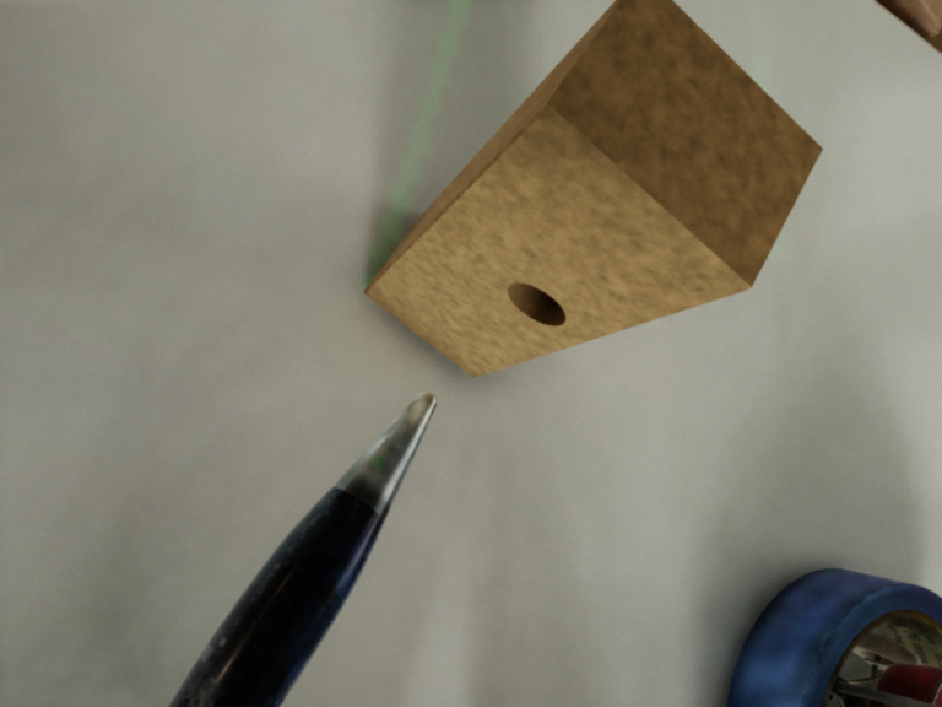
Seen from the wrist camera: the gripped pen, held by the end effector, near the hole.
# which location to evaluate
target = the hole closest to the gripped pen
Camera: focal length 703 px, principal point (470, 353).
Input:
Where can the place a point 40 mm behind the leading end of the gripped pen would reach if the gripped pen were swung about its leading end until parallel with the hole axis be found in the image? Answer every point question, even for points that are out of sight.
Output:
(260, 649)

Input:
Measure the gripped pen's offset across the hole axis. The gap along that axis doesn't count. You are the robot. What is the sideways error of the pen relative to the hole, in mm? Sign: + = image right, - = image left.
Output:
-6 mm

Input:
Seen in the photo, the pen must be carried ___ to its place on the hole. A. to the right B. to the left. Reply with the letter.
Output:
A

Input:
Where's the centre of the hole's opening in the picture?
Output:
(536, 304)

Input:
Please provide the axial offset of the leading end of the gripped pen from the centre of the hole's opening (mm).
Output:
28 mm

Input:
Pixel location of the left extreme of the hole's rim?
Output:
(508, 286)

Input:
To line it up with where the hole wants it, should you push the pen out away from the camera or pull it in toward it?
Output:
Push out

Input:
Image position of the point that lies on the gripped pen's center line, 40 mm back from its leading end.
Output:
(258, 652)

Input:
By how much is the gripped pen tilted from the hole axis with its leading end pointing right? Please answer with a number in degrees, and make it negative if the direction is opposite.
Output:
0

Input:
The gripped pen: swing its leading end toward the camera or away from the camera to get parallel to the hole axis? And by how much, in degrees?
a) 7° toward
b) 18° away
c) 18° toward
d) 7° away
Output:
a

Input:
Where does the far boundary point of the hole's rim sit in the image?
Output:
(528, 316)

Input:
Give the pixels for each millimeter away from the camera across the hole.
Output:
2.5

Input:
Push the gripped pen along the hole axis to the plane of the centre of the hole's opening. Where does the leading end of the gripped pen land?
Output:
(525, 253)

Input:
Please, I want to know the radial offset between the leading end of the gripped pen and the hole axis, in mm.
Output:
15 mm
